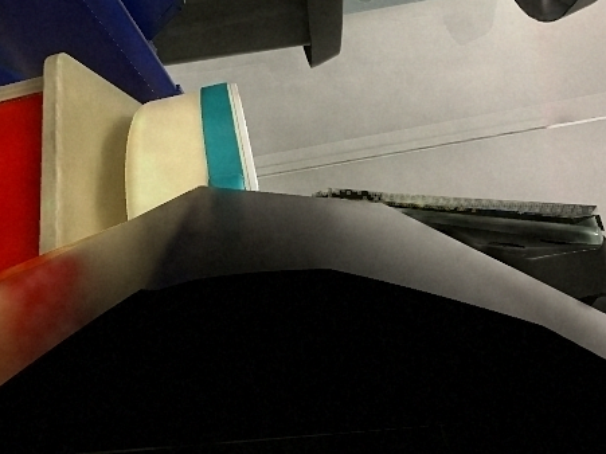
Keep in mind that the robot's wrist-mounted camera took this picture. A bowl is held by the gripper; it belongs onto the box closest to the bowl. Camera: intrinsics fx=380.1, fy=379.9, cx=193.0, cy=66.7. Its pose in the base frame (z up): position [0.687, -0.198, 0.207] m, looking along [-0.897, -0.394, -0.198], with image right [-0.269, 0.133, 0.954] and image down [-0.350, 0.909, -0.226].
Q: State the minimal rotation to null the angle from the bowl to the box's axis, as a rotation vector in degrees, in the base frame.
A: [0, 8, 0]
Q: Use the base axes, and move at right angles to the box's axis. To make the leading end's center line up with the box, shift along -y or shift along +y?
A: +y
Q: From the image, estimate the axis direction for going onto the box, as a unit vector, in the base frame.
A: [0.00, 0.00, -1.00]
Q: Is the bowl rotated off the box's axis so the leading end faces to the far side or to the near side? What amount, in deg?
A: Near side, 7.8 degrees
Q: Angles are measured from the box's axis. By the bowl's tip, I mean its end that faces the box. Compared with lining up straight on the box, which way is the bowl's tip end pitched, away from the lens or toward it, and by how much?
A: Toward the lens, 7.8°
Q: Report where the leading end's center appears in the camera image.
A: [152, 205]
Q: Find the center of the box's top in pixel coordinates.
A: [132, 211]
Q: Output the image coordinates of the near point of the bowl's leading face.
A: [124, 209]
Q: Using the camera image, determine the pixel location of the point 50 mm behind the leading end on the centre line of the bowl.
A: [237, 192]
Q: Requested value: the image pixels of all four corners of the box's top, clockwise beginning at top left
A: [57, 45], [163, 117], [185, 328], [54, 450]
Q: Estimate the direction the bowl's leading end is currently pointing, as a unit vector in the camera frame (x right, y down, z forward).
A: [-0.98, 0.18, 0.07]
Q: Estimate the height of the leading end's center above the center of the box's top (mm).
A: 13 mm
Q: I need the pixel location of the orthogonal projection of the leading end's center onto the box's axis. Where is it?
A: [153, 207]
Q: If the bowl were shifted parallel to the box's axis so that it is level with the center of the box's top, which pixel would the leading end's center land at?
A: [131, 208]
